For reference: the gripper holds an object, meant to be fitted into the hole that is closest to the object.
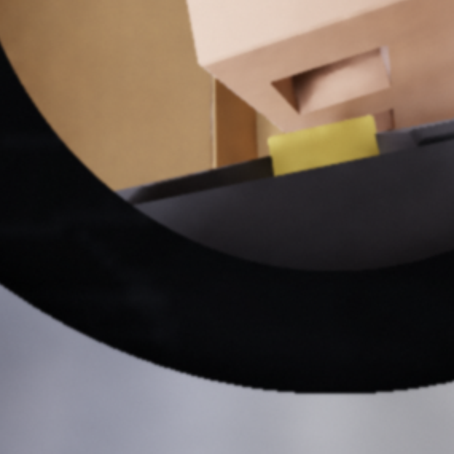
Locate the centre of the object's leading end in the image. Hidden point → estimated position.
(326, 134)
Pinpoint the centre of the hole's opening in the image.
(337, 84)
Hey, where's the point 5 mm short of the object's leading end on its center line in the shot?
(329, 150)
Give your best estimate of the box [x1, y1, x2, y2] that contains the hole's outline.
[269, 44, 391, 115]
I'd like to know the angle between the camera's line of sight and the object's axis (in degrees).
79°
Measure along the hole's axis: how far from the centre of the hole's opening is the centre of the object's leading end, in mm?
12.9 mm
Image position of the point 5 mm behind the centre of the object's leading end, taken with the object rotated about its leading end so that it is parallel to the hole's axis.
(330, 150)
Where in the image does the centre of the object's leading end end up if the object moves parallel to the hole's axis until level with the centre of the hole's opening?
(315, 96)
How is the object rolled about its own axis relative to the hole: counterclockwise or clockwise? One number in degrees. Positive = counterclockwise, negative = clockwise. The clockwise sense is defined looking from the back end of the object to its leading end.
-3
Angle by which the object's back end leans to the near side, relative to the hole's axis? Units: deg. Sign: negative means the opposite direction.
-4
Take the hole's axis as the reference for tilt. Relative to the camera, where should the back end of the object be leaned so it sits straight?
Toward the camera
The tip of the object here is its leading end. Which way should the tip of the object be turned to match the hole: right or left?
Left
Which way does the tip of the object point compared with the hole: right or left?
Right
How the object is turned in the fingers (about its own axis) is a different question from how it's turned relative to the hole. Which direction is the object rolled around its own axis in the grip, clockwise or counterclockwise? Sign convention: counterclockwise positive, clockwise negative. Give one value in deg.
0
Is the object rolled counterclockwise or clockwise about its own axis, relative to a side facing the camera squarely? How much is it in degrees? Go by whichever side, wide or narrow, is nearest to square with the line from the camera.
Counterclockwise, 5°
